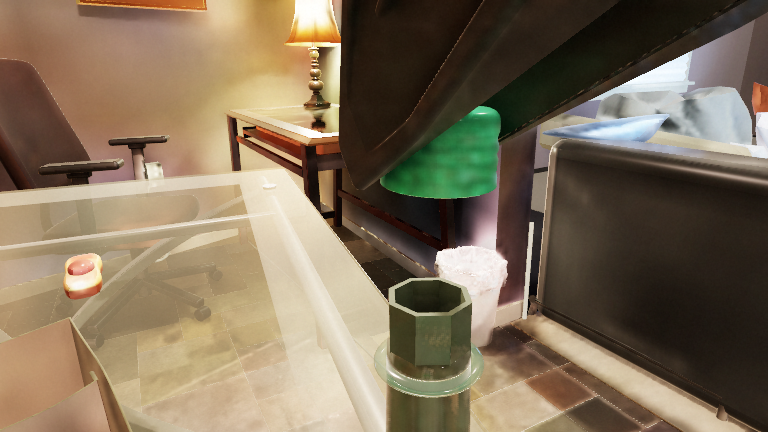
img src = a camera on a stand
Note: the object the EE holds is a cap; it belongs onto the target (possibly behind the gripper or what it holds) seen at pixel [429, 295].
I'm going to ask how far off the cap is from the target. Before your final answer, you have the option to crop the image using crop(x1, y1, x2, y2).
crop(320, 90, 610, 380)
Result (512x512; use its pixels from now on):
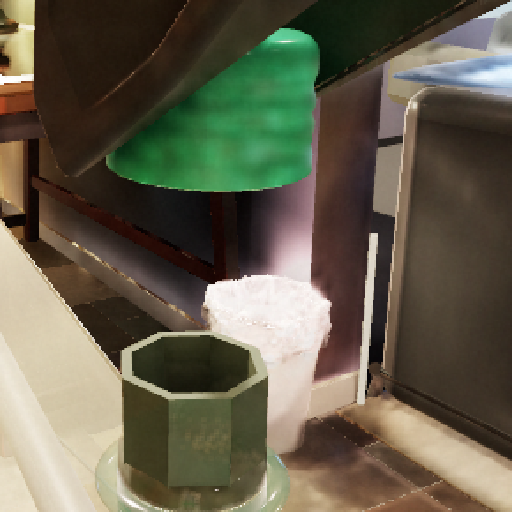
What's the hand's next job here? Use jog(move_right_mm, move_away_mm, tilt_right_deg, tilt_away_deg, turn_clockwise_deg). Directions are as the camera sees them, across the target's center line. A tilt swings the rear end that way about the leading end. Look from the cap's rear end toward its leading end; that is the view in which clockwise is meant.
jog(-1.6, -2.8, -1, -1, 0)
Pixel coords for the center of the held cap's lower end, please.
[207, 165]
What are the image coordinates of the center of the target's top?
[192, 362]
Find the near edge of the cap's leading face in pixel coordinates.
[208, 192]
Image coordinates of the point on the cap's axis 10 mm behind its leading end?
[210, 86]
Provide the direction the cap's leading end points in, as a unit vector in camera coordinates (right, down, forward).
[-0.01, 0.95, 0.30]
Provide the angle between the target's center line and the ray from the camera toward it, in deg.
62°
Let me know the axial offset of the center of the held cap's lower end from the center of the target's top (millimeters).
26.2 mm
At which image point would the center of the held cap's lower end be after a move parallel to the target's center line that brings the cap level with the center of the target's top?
[204, 353]
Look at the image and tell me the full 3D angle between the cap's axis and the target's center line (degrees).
2°
